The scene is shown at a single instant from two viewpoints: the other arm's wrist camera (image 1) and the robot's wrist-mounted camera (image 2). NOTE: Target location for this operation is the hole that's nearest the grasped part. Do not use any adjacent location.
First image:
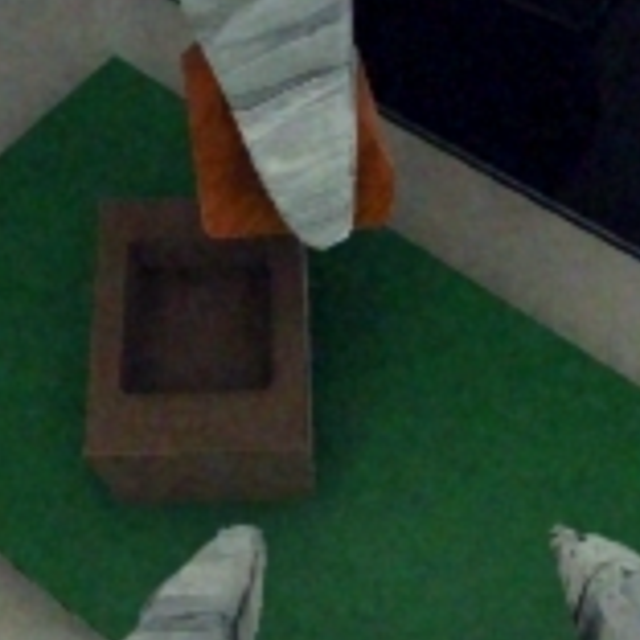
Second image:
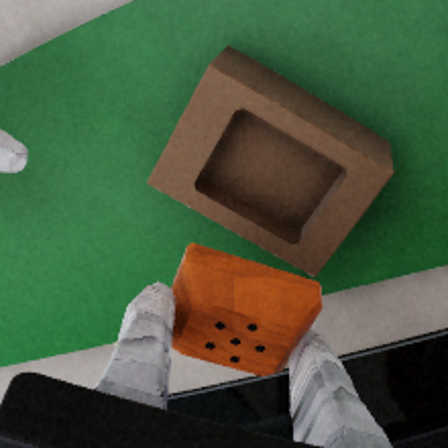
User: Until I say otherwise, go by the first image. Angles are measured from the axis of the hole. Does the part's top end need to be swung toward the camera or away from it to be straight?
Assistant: The top end needs to be swung toward the camera.
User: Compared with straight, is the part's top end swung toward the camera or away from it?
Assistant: The top end is swung away from the camera.
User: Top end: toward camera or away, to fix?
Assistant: toward
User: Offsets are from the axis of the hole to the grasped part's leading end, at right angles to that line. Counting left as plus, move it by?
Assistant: 26.2 mm
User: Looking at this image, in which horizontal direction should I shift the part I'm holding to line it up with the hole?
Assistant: To the left.
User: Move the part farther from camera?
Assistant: No
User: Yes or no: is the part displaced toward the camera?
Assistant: No
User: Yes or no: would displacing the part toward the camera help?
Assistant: Yes
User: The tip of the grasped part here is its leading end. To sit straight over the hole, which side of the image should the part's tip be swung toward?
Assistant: Right
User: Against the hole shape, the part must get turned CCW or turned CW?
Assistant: CW
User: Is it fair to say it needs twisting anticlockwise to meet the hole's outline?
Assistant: No
